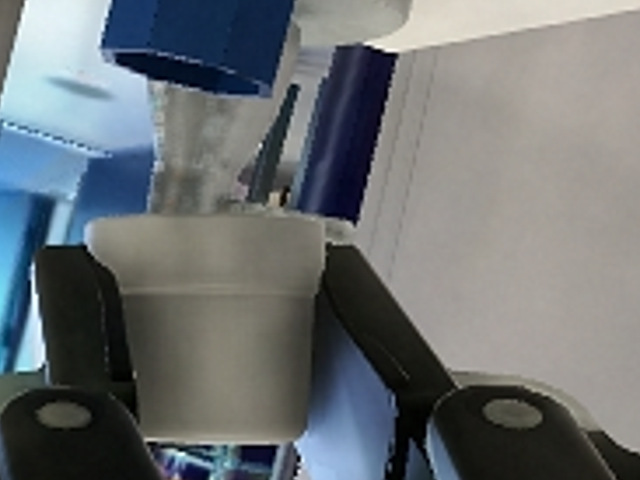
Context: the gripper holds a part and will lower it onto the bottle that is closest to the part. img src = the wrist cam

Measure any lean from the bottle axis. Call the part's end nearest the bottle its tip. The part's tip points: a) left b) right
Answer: a

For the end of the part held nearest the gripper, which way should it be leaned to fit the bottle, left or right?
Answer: left

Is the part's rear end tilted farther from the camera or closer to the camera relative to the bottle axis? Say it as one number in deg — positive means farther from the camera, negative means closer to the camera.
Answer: 0
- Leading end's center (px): [204, 222]
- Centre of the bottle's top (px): [186, 75]
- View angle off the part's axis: 85°
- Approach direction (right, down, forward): [0.24, -0.97, 0.04]
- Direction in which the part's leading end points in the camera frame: [0.01, -1.00, 0.07]
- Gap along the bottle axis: 15.2 mm
